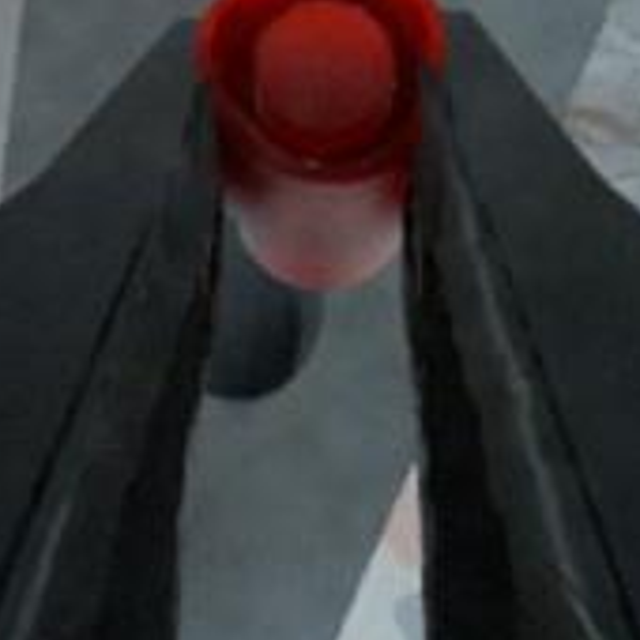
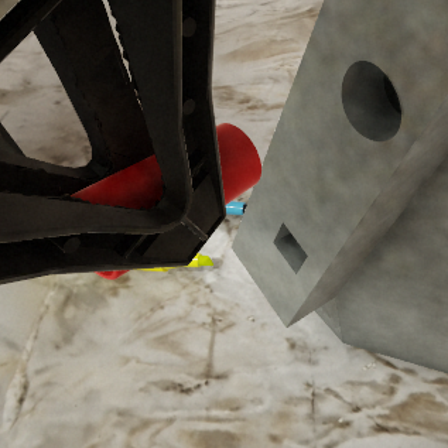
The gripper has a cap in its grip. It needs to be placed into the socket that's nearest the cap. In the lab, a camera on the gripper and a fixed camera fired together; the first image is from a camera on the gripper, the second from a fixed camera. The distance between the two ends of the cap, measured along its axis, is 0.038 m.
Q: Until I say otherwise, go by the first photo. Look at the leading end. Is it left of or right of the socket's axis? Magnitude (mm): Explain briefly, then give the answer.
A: Leading end at x=322, y=206, socket at x=234, y=305
Gap along the axis ≈ 38.2 mm
Pushed straight in, it lands at x=262, y=293
Its miss has a component of 28.1 px right
Scale that way ≈ 8.73 px/mm
Offset = 28.1 / 8.73 = 3.2 mm
=> Right, 3.2 mm

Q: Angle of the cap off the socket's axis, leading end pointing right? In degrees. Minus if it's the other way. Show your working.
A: Leading end at x=322, y=206
30 mm back along its center line: x=323, y=95
If it were straight, that would be at x=396, y=99
The difference has a component of 71.2 px left
At about 13.65 px/mm, that's 71.2 / 13.65 = 5.2 mm
Its tail end leans asin(5.2 / 30) = 10° that way, so its leading end points right
=> +10

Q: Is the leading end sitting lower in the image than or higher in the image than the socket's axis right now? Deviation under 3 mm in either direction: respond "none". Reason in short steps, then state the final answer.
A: Leading end at x=322, y=206, socket at x=234, y=305
Gap along the axis ≈ 38.2 mm
Pushed straight in, it lands at x=262, y=293
Its miss has a component of 13.1 px up in the image
Scale that way ≈ 8.67 px/mm
Offset = 13.1 / 8.67 = 1.5 mm
=> none

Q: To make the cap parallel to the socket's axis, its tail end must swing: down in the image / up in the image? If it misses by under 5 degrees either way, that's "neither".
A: neither
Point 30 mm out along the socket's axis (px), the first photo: x=273, y=243
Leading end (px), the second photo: x=236, y=155
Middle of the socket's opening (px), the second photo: x=369, y=102
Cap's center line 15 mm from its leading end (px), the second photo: x=183, y=185
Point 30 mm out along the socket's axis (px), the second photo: x=274, y=142
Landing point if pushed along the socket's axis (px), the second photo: x=360, y=103
